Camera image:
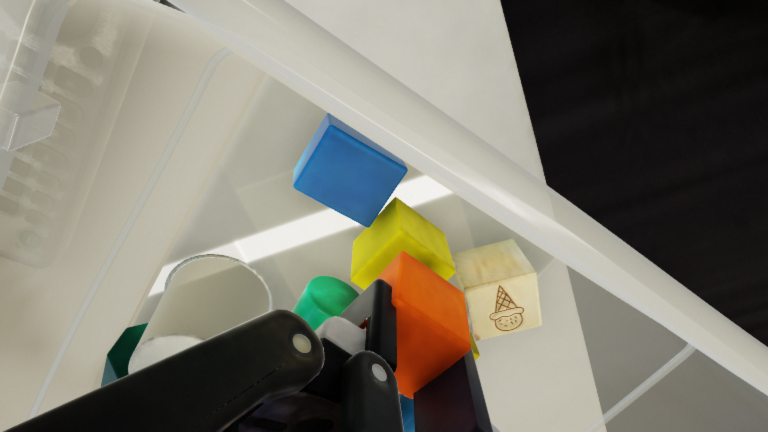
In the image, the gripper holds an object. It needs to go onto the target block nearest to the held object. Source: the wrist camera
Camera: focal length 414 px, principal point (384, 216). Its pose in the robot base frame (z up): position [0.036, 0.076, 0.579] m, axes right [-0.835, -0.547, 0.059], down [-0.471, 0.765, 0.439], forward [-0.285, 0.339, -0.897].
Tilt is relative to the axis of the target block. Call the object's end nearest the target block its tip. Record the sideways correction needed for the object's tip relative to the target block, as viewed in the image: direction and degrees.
Left, 7.5°
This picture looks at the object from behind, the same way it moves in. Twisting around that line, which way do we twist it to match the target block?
Clockwise.
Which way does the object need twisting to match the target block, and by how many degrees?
Clockwise, 4.1°
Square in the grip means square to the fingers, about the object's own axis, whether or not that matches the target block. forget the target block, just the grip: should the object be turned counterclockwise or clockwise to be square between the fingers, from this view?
clockwise
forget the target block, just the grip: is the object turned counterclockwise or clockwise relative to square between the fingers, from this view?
counterclockwise
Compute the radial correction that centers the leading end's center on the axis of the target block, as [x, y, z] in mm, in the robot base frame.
[0.2, 0.2, 0.0]
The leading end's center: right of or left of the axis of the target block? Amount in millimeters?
Right, 0.3 mm
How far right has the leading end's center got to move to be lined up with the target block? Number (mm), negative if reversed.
-0.3
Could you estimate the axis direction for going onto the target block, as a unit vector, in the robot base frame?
[0.00, 0.00, -1.00]
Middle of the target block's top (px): (404, 277)
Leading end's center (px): (408, 297)
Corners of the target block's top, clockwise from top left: (400, 229), (458, 272), (407, 320), (349, 282)
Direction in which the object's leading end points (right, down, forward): [0.07, -0.44, 0.89]
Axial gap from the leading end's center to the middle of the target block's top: 13.0 mm
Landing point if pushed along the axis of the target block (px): (404, 277)
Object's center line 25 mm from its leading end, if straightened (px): (417, 347)
